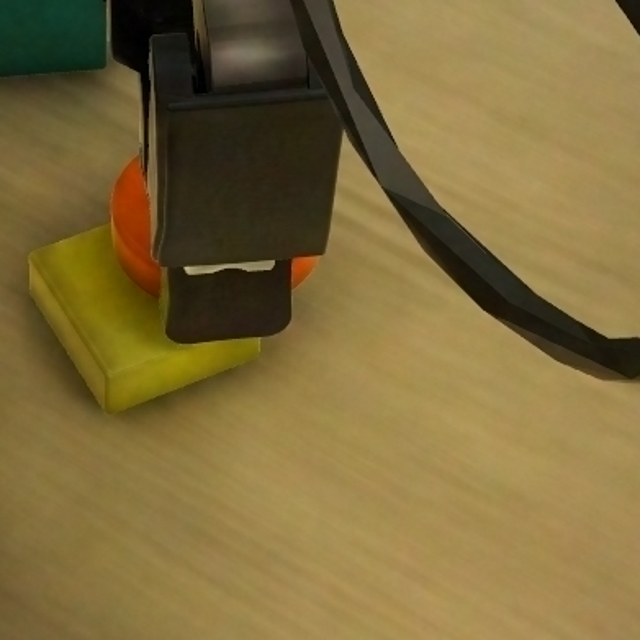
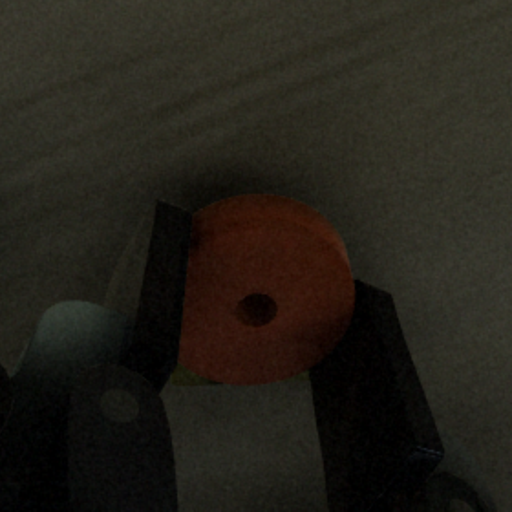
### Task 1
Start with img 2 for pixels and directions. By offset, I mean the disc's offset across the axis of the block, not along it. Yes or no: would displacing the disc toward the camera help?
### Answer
No
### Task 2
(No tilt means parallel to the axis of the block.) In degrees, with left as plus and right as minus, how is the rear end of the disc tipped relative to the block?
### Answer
+4°
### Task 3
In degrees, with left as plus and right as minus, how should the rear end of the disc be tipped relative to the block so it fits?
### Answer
-4°
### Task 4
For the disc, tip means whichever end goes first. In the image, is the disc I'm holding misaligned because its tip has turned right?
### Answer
Yes
